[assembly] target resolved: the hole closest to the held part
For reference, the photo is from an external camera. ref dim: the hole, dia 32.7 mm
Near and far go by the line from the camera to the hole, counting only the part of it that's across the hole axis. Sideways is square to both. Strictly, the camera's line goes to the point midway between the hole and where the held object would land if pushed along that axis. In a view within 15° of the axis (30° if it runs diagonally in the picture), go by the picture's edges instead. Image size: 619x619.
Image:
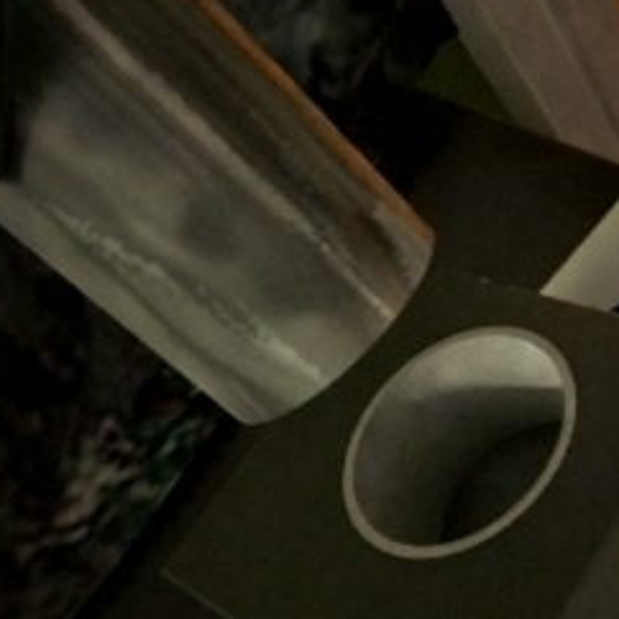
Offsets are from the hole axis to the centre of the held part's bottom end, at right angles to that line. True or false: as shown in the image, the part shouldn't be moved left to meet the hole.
True
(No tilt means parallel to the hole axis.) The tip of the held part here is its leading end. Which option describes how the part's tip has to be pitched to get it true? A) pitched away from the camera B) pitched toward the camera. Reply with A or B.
A
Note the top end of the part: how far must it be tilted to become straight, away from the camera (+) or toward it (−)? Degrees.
-17.3°
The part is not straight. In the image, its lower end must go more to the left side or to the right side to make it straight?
left
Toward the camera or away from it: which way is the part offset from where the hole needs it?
Away
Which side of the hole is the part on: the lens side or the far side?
the far side
